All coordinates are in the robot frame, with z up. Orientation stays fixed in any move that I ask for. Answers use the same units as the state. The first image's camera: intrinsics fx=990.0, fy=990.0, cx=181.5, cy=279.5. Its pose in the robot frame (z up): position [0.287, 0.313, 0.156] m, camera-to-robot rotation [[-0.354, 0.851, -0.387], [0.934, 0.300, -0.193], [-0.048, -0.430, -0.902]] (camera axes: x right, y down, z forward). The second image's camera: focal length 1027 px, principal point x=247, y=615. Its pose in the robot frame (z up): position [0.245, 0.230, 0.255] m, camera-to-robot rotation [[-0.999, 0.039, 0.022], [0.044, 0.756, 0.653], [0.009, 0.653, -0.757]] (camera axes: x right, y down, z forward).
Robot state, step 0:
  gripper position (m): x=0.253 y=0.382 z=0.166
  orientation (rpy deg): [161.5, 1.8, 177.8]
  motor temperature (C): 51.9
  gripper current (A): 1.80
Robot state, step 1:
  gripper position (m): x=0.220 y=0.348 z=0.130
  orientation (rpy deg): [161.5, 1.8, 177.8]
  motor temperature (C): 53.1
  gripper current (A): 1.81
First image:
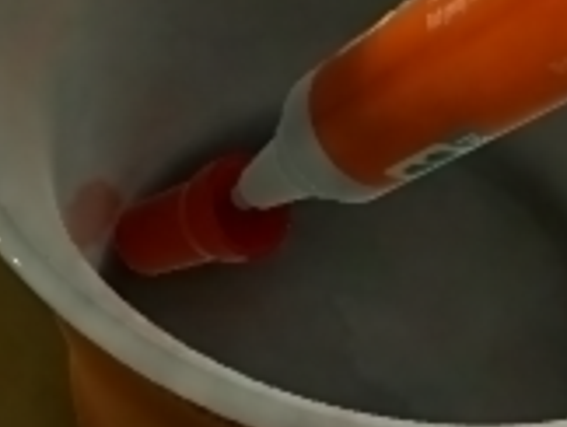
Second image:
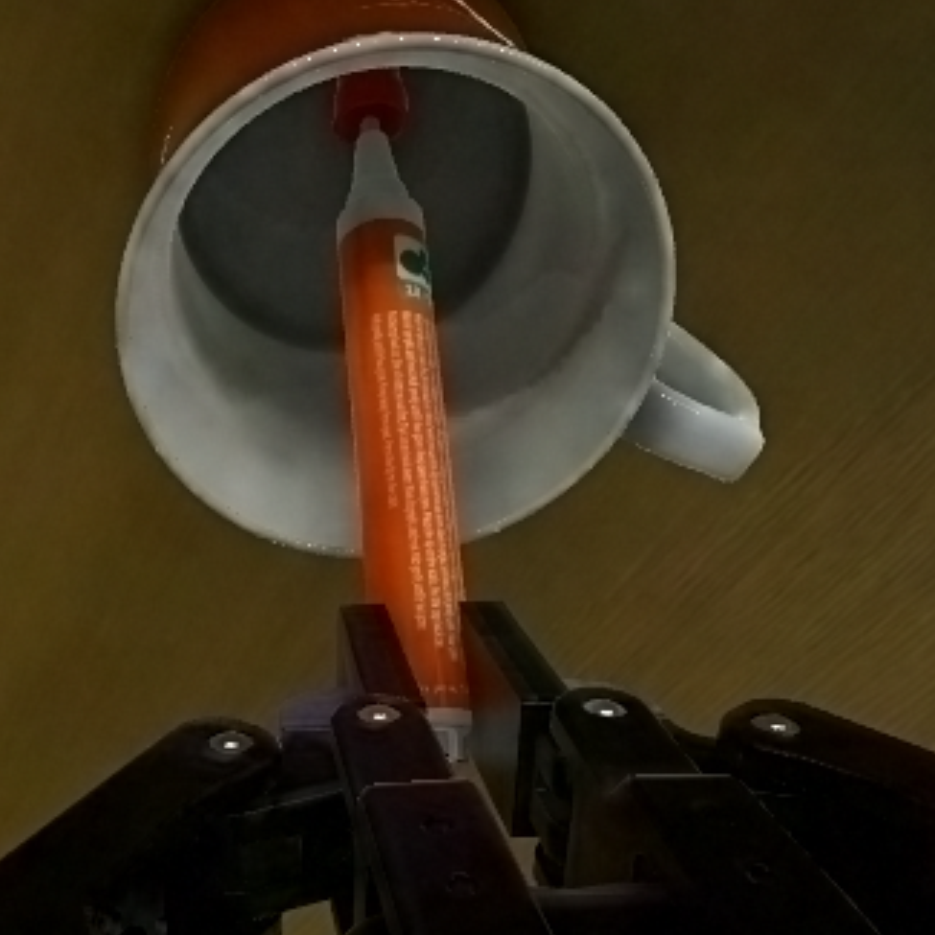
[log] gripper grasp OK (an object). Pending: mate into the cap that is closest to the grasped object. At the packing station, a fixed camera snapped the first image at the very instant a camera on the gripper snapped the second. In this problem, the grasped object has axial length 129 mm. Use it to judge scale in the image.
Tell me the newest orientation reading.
[161.5, 1.8, 177.8]
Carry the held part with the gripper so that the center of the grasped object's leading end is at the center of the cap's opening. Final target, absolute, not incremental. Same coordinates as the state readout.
x=0.219 y=0.349 z=0.128
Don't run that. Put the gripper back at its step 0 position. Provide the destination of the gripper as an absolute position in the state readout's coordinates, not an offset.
x=0.253 y=0.382 z=0.166
